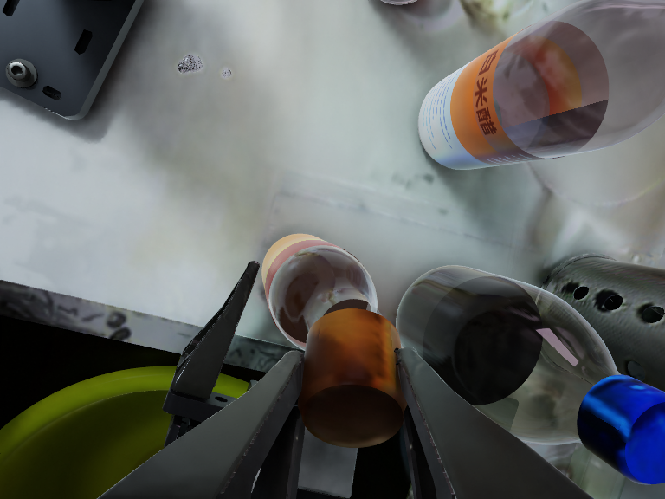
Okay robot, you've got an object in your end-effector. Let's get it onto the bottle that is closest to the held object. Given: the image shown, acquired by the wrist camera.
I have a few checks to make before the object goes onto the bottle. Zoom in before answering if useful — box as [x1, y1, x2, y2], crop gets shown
[230, 230, 460, 460]
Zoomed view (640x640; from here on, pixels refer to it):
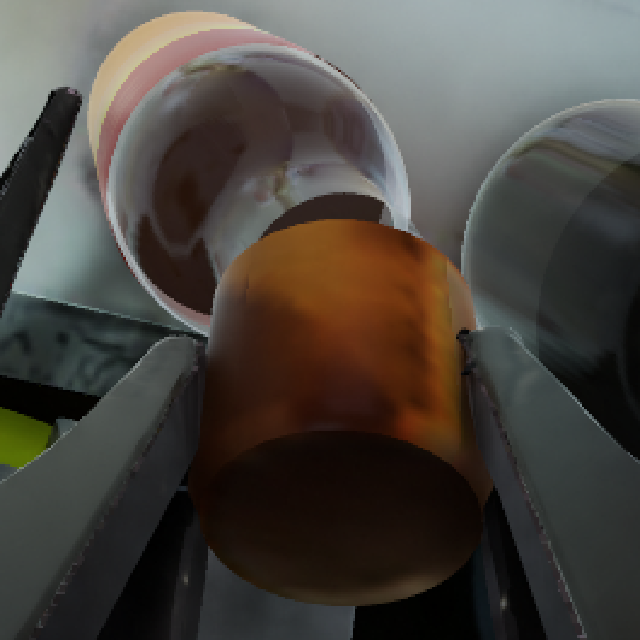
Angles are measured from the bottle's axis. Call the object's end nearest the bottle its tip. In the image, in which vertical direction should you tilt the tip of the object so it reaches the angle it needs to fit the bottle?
Down
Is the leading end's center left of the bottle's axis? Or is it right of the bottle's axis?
left
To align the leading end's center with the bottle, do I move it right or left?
right
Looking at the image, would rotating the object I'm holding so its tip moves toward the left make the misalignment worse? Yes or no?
No
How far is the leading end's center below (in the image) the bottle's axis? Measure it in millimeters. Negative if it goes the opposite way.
0.5
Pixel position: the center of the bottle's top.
(339, 290)
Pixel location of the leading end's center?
(342, 319)
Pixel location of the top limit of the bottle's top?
(339, 191)
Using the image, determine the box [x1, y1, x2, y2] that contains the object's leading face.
[212, 219, 474, 407]
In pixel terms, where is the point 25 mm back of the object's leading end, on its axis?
(341, 493)
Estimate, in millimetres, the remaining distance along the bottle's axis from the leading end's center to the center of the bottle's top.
9.9 mm
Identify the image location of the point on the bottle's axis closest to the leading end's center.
(359, 314)
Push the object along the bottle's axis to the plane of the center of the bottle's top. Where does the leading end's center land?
(323, 294)
